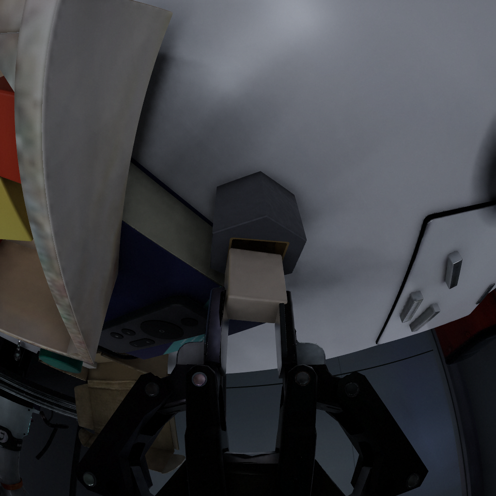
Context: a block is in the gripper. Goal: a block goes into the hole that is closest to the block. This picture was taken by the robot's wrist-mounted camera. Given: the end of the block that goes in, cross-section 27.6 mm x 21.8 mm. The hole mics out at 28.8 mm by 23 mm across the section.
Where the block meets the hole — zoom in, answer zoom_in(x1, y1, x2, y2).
zoom_in(170, 190, 310, 330)
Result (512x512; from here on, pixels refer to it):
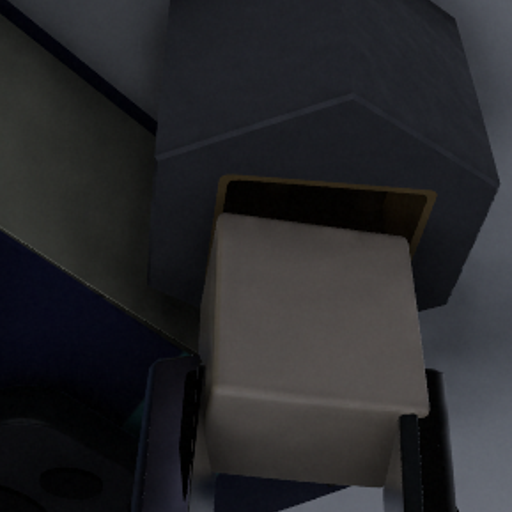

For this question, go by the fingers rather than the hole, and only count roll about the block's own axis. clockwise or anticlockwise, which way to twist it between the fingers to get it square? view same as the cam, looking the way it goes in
anticlockwise

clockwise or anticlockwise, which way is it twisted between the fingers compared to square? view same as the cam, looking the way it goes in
clockwise

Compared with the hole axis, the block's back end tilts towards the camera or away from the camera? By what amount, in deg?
1 deg towards

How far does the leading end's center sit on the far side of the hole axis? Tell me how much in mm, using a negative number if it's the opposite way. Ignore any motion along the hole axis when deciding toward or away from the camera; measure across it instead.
2

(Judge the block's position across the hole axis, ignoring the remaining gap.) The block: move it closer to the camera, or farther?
Closer

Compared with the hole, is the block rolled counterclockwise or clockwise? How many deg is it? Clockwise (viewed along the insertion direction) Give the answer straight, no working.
2 deg clockwise

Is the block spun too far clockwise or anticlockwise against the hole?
clockwise

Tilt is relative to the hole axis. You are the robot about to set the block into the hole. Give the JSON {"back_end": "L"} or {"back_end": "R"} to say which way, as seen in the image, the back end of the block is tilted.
{"back_end": "L"}

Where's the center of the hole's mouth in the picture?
(315, 240)

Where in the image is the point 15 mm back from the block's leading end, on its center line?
(299, 355)

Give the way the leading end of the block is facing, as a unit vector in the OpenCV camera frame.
[0.02, -0.73, 0.68]

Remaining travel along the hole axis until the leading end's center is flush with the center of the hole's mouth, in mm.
4 mm

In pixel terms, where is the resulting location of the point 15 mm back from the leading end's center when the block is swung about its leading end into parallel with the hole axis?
(305, 356)

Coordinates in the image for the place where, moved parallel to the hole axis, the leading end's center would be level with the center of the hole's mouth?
(299, 248)
